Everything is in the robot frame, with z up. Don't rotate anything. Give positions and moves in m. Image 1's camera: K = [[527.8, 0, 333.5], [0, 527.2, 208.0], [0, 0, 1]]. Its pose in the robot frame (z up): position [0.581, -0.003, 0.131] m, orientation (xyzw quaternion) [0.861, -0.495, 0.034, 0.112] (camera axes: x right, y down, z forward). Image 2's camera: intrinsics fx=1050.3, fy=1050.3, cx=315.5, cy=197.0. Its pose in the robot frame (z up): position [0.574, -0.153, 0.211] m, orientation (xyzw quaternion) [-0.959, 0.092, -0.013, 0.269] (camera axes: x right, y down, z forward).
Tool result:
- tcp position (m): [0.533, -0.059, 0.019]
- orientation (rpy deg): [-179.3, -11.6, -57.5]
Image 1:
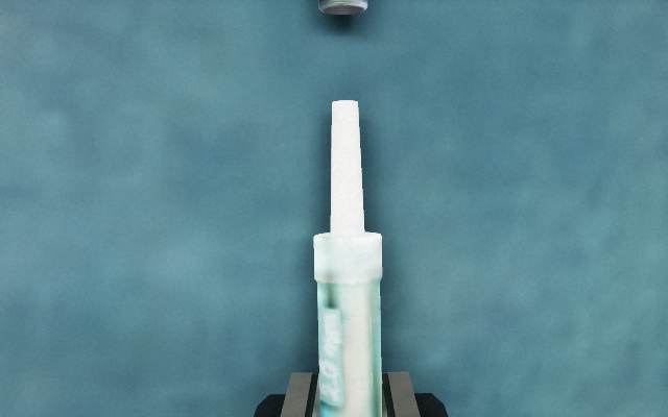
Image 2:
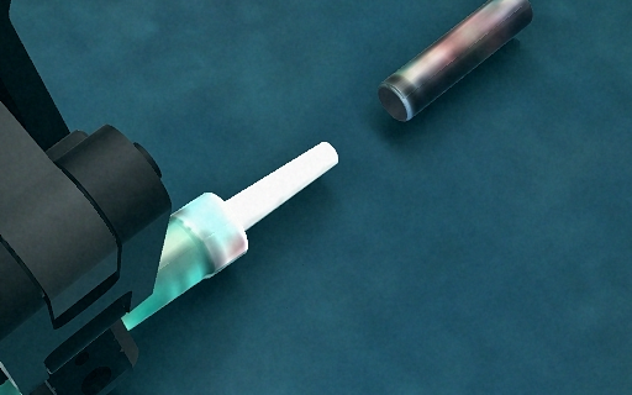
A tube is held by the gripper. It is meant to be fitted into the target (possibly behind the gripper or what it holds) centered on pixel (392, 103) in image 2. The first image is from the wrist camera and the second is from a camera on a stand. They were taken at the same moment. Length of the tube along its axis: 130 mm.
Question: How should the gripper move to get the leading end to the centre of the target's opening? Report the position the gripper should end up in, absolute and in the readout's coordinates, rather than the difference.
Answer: [0.550, -0.048, 0.019]
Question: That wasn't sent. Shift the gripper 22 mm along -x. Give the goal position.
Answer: [0.511, -0.059, 0.019]
